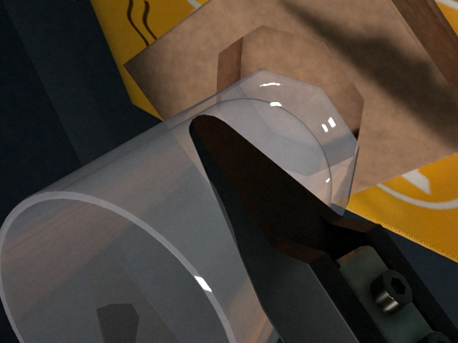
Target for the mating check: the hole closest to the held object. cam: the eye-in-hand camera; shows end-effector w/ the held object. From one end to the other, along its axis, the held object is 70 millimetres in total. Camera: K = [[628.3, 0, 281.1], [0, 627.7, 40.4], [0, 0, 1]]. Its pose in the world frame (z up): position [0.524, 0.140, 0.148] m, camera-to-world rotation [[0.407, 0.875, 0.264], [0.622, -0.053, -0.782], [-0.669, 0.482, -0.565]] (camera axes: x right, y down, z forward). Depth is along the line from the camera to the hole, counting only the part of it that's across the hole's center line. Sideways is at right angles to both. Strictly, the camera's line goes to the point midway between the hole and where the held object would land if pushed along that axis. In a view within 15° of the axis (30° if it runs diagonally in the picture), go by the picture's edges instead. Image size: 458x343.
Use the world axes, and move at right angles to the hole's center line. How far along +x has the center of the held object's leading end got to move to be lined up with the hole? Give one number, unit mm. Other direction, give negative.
-6.2
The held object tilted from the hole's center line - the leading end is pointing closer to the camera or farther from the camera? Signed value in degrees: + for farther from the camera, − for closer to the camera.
+4
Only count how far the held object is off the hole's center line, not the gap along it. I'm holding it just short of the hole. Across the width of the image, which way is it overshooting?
To the right.
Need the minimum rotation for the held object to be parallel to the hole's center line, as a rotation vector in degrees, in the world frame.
[2, 4, -1]
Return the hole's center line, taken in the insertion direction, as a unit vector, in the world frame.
[0.06, -0.35, -0.93]
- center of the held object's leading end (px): (284, 143)
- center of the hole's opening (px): (285, 103)
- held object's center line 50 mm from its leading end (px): (175, 258)
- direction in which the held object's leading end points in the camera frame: [0.42, -0.30, 0.85]
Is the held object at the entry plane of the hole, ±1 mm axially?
no
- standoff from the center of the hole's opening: 11.6 mm
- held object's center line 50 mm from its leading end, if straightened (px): (174, 273)
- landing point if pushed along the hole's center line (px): (303, 121)
